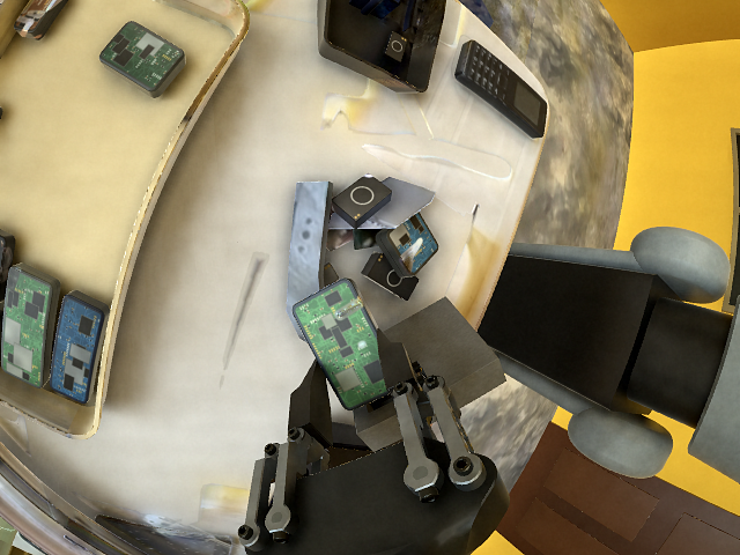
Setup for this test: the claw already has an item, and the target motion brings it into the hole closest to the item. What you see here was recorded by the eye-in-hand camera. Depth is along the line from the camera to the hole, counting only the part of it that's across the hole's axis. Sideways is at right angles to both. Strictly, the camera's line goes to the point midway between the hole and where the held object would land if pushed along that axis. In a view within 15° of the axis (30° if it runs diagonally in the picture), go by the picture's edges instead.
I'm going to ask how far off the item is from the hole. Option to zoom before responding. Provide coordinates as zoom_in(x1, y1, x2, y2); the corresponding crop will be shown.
zoom_in(260, 230, 470, 440)
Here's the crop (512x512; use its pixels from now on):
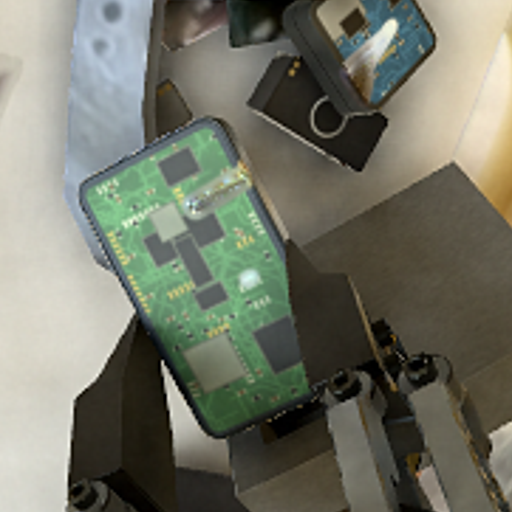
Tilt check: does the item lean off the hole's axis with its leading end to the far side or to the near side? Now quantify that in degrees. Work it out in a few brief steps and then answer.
If it were straight, the item would be seen about 49° from end-on
It's seen about 75° from end-on
Its back end leans 75 - 49 = 26° to the far side, so its leading end points to the near side
Answer: 26 deg to the near side
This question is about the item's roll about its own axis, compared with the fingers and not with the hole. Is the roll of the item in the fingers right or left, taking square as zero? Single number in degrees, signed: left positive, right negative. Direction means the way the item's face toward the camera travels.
-1
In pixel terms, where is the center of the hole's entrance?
(331, 388)
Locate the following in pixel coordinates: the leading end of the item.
(285, 405)
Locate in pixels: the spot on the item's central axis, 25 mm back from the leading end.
(237, 319)
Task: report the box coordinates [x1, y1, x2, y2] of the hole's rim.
[254, 330, 414, 446]
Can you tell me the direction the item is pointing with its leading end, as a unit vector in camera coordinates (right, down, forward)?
[0.46, 0.88, -0.06]
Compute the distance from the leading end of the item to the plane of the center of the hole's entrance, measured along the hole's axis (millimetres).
4.0
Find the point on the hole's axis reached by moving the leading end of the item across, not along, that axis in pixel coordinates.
(324, 378)
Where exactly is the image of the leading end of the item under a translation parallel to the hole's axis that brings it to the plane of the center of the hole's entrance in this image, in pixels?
(292, 415)
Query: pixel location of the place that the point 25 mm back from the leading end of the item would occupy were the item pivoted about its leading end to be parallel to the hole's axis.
(235, 340)
